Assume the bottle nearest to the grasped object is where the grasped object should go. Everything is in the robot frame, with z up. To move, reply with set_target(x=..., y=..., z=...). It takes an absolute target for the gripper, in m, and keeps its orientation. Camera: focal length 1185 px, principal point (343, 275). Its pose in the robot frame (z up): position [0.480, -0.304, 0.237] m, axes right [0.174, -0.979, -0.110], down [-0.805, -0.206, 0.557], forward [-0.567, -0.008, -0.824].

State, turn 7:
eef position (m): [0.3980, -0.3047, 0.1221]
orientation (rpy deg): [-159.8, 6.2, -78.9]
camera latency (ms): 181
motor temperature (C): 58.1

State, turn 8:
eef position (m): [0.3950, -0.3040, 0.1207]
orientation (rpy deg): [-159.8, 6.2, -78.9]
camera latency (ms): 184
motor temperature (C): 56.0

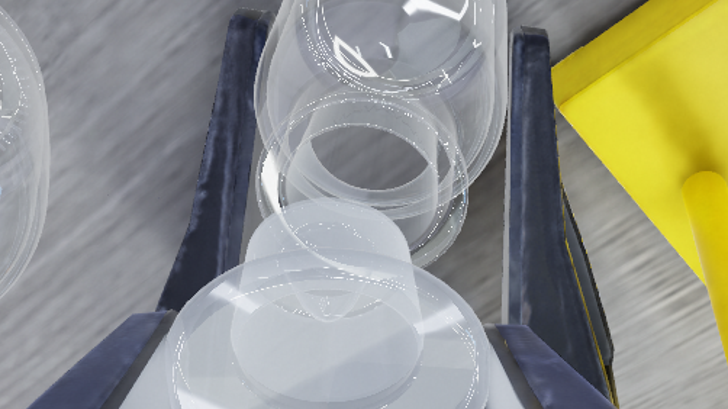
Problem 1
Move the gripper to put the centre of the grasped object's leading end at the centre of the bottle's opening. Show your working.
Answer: Now at [0.3950, -0.3040, 0.1207]
Move by [-0.0070, -0.0026, -0.0296]
x: 0.3950 - 0.0070 = 0.3880
y: -0.3040 - 0.0026 = -0.3066
z: 0.1207 - 0.0296 = 0.0911
Final answer: set_target(x=0.3880, y=-0.3066, z=0.0911)
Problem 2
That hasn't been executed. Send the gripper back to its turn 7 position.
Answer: set_target(x=0.3980, y=-0.3047, z=0.1221)
